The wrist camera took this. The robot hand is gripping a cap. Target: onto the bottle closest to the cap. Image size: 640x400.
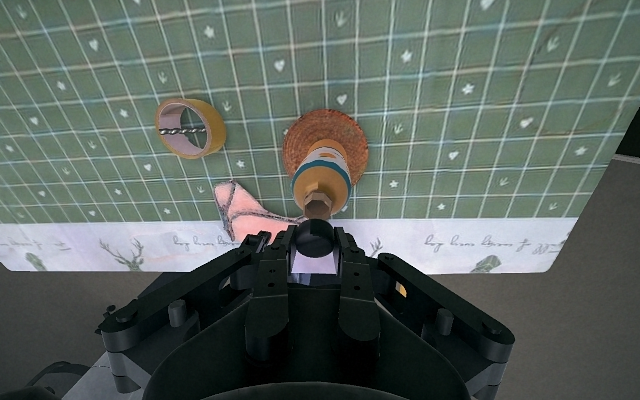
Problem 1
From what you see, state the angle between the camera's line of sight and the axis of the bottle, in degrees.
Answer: 29

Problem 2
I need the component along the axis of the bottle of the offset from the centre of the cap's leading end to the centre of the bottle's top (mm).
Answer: 8.4

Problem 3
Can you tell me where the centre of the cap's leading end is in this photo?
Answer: (315, 229)

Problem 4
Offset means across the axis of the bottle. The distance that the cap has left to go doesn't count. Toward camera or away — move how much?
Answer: 12.6 mm toward the camera.

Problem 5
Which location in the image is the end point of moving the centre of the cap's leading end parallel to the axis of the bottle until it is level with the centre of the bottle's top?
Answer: (316, 224)

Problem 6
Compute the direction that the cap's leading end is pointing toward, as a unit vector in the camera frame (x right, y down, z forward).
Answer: [0.00, -0.65, 0.76]

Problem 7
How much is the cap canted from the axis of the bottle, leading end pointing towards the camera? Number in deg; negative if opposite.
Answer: 15

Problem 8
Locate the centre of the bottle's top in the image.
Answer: (316, 211)

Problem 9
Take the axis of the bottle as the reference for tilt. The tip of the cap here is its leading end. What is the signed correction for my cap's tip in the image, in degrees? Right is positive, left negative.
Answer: 7°

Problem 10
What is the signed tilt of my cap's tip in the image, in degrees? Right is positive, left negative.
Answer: -7°

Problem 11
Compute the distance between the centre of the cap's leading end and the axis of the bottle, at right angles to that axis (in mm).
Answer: 12.7
